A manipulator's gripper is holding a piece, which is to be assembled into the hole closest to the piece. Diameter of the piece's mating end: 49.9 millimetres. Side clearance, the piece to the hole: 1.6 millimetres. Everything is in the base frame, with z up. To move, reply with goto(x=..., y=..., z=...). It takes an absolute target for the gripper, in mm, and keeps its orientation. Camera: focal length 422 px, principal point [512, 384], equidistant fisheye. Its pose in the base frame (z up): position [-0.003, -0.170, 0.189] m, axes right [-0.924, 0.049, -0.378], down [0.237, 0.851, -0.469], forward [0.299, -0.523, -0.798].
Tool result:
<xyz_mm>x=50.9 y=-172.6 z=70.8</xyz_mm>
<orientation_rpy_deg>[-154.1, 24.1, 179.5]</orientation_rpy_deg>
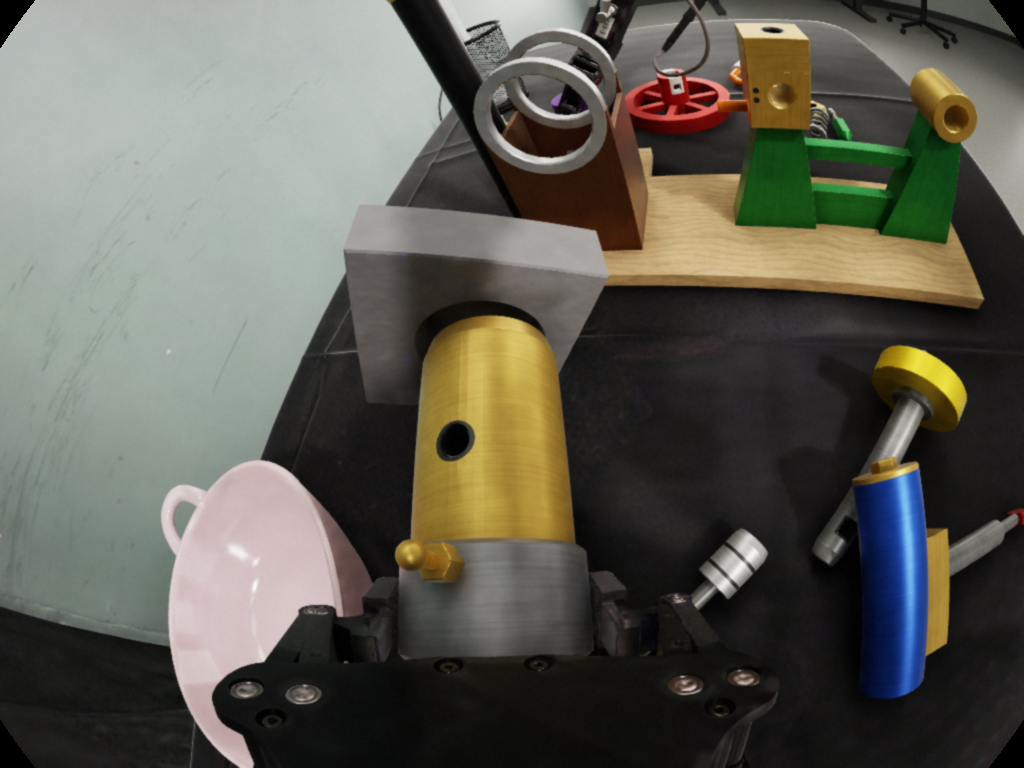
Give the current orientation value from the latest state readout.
[-154.1, 24.1, 179.5]
